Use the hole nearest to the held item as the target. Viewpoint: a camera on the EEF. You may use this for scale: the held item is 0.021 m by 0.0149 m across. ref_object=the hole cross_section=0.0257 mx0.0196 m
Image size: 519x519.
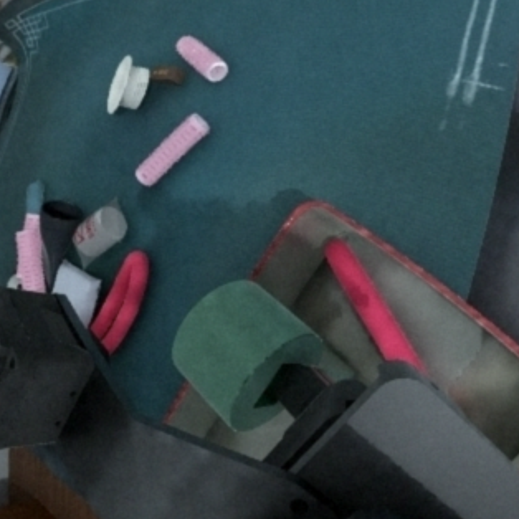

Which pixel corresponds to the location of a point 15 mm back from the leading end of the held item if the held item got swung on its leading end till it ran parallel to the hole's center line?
(314, 396)

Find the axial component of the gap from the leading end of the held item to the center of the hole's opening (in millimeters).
1 mm

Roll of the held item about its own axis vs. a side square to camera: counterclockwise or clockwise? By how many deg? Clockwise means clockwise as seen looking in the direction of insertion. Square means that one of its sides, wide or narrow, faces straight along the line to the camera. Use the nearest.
counterclockwise, 19°

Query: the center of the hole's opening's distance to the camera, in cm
19.8 cm

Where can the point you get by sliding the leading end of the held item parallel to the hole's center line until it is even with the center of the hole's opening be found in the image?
(290, 373)

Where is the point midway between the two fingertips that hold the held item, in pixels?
(349, 437)

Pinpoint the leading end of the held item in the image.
(291, 374)

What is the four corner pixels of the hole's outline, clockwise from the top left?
(282, 363), (304, 363), (275, 404), (252, 408)

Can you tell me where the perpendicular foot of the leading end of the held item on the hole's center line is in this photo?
(280, 387)

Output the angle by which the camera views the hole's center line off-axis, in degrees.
68°

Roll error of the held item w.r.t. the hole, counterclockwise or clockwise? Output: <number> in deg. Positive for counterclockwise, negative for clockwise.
-4

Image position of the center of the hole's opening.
(278, 385)

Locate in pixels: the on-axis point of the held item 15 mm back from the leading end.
(312, 398)
